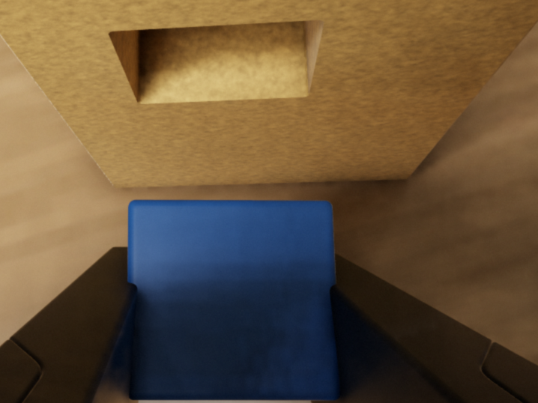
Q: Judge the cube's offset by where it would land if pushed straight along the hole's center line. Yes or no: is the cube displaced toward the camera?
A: No

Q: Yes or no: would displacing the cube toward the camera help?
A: Yes

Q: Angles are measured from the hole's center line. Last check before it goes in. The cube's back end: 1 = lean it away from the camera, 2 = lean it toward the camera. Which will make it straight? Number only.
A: 2
